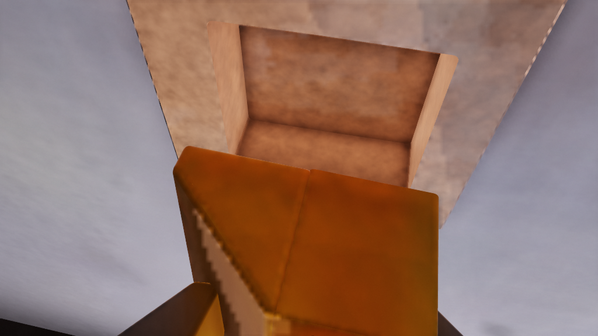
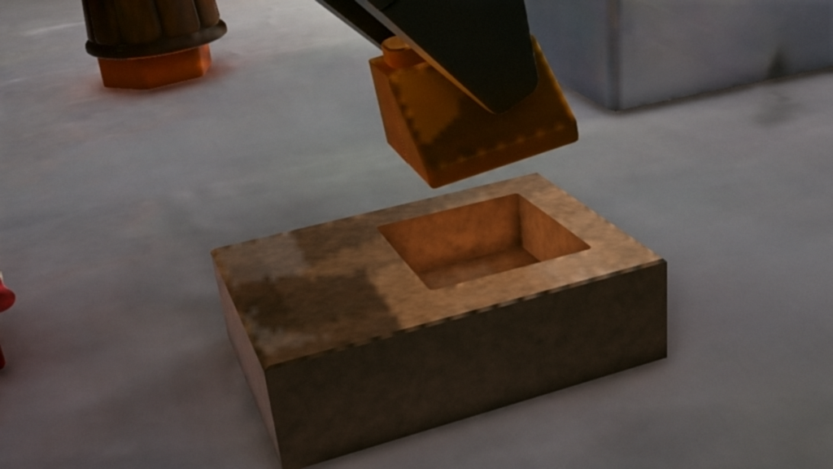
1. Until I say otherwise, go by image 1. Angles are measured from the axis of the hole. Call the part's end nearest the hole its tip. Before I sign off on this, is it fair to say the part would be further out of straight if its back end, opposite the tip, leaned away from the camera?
No
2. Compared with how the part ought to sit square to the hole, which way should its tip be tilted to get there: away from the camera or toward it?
Toward it
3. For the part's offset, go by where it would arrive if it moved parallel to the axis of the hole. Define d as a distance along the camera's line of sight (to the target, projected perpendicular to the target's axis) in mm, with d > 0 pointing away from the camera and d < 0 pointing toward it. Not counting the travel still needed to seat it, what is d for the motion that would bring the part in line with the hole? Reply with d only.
-1.9
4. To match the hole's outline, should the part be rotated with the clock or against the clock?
against
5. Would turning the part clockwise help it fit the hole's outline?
No.
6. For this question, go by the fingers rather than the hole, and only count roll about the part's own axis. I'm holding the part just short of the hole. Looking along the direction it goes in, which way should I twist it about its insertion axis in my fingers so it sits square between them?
Counterclockwise
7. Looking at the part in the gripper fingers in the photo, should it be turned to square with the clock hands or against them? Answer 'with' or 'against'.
against
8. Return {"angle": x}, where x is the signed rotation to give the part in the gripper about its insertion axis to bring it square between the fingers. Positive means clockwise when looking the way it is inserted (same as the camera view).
{"angle": -3}
